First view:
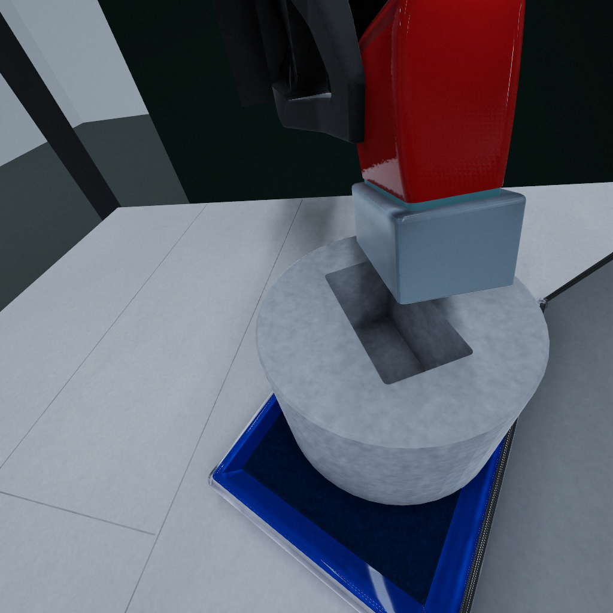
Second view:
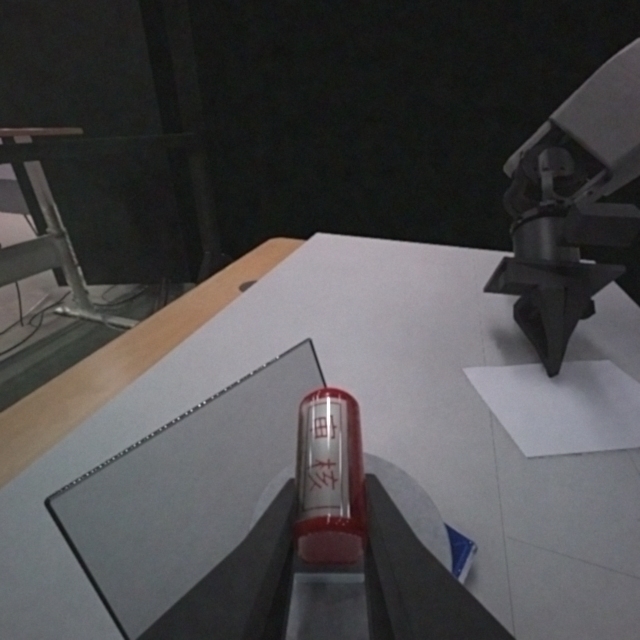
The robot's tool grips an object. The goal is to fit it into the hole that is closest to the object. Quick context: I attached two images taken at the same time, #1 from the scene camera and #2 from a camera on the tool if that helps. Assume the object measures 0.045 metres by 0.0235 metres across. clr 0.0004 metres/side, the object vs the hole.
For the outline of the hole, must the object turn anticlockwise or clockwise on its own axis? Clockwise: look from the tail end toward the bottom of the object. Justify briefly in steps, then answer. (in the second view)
Across its bottom, its midline runs from x=297, y=508 to x=359, y=508
Matched to the hole, that would run from x=297, y=514 to x=359, y=502
So it's rolled about 11° clockwise
Final answer: anticlockwise
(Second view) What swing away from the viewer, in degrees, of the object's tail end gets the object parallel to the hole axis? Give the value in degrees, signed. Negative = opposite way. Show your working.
If it were straight, the object would be seen about 32° from end-on
It's seen about 15° from end-on
Its tail end leans 32 - 15 = 17° toward the viewer, so its bottom points away from the viewer
Final answer: +17
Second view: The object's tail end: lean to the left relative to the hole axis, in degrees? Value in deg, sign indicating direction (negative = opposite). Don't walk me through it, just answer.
-1
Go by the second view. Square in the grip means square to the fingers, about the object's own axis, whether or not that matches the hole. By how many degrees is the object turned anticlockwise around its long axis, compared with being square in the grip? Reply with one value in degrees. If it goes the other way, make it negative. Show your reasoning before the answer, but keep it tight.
Across its bottom, its midline runs from x=297, y=508 to x=359, y=508
Square in the fingers, that would run from x=297, y=506 to x=360, y=510
So it's rolled about 3° anticlockwise
Final answer: +3
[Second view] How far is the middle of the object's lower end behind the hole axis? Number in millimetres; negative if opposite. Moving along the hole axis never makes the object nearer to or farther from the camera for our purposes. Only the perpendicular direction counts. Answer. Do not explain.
-1.9
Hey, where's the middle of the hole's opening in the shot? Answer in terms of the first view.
x=387, y=308
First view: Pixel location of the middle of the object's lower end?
x=417, y=257
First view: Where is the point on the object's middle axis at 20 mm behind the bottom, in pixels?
x=416, y=177
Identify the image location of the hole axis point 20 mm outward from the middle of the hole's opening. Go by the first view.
x=389, y=253
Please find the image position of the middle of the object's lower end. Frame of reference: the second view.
x=328, y=508
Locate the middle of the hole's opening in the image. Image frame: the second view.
x=347, y=529
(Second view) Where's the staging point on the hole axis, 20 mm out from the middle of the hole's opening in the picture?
x=349, y=499
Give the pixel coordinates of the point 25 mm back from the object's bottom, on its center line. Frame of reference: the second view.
x=329, y=485
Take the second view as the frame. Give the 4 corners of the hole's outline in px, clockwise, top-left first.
x=308, y=484, x=360, y=475, x=396, y=588, x=329, y=603
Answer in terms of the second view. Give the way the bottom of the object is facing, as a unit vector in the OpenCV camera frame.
[0.01, 0.69, 0.72]
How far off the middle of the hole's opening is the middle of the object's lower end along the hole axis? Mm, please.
15.9 mm
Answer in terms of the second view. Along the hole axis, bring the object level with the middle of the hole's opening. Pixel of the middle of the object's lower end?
x=327, y=532
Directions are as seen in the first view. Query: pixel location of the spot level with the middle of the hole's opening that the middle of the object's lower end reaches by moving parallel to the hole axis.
x=412, y=300
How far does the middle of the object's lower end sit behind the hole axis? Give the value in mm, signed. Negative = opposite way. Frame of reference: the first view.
+3.8
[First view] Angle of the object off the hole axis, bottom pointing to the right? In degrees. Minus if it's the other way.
+5
